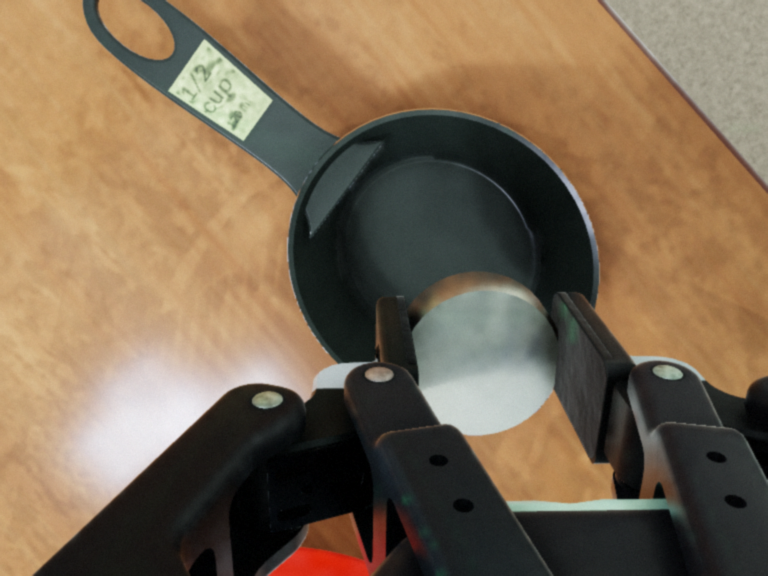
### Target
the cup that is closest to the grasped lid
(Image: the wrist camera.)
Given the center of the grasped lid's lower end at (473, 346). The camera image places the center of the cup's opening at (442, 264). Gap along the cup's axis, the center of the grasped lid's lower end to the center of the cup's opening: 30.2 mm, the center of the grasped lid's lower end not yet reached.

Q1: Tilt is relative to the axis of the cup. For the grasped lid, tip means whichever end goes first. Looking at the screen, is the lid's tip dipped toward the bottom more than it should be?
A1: No
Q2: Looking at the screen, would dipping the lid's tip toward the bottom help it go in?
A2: Yes
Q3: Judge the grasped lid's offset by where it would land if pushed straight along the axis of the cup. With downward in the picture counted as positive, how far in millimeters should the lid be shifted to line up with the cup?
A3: -16.6 mm
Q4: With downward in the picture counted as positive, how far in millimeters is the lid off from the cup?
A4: +16.6 mm
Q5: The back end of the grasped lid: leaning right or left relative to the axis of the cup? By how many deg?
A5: right, 5°
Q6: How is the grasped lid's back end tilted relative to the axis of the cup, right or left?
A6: right
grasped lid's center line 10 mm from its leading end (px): (480, 364)
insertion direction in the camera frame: [0.04, -0.14, 0.99]
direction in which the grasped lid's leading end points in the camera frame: [-0.04, -0.33, 0.94]
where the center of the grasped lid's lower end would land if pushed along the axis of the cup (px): (464, 323)
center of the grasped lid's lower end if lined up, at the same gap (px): (447, 278)
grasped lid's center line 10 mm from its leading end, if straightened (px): (477, 356)
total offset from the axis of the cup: 17.7 mm
